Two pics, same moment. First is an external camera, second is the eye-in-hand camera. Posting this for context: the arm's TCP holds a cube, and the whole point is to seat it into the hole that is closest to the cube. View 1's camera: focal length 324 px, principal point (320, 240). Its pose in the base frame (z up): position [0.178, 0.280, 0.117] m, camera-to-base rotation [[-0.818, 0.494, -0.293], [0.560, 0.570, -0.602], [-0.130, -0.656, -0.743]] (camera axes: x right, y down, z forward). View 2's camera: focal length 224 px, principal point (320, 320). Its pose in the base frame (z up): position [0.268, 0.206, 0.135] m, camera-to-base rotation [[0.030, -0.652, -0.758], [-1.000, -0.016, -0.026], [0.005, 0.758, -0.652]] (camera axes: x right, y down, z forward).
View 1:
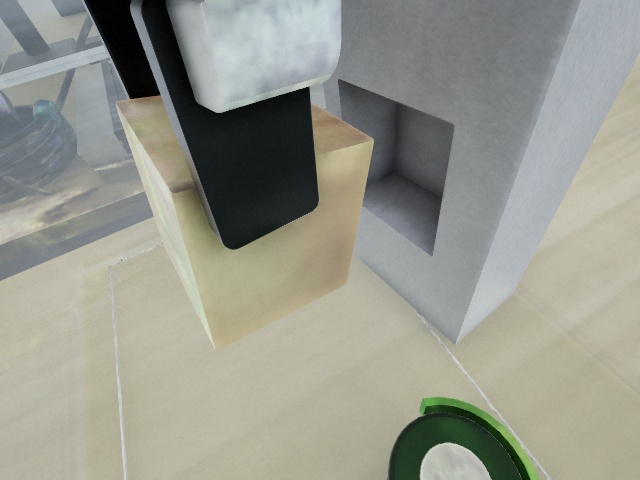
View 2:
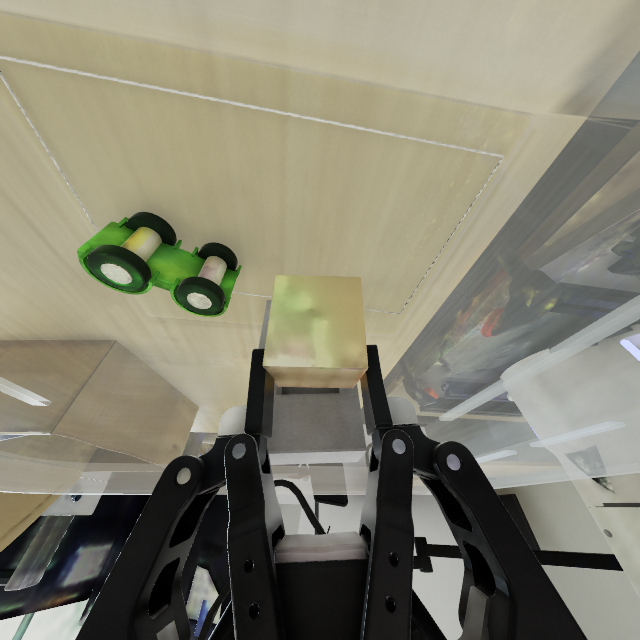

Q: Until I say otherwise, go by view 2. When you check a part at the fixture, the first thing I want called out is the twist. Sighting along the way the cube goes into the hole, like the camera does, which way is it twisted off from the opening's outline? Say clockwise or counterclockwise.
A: clockwise
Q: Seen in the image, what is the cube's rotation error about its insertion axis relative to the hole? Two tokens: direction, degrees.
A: clockwise 2.6
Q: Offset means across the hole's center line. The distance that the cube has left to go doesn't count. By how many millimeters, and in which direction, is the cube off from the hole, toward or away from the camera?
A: 6 mm toward the camera
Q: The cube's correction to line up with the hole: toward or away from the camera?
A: Away
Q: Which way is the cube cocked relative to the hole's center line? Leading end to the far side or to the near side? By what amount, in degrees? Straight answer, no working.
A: 13.1° to the far side
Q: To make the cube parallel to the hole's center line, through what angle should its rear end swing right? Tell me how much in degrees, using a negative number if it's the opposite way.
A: 0.3
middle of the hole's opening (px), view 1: (386, 170)
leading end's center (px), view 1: (313, 185)
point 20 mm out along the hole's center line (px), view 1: (342, 196)
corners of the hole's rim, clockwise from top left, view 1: (337, 78), (454, 124), (432, 257), (349, 196)
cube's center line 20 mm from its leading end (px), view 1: (257, 202)
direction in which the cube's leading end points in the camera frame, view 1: [0.82, -0.34, 0.46]
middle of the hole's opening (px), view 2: (309, 361)
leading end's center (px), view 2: (316, 348)
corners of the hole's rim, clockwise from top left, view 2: (281, 335), (337, 334), (343, 393), (275, 394)
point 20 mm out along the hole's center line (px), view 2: (309, 347)
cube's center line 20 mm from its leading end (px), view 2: (316, 337)
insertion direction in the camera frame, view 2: [-0.01, 0.65, 0.76]
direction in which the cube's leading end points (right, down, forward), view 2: [-0.01, 0.46, 0.89]
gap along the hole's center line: 28 mm
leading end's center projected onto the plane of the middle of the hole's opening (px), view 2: (316, 368)
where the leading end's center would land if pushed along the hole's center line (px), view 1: (376, 149)
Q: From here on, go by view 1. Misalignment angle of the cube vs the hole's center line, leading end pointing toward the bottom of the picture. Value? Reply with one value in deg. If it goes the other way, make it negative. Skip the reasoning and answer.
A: 9.4
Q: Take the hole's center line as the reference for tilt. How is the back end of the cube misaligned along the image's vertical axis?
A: Tilted up
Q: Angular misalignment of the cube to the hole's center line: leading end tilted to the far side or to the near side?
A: far side
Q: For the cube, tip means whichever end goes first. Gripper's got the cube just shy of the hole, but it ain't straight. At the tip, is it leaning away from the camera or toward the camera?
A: Away
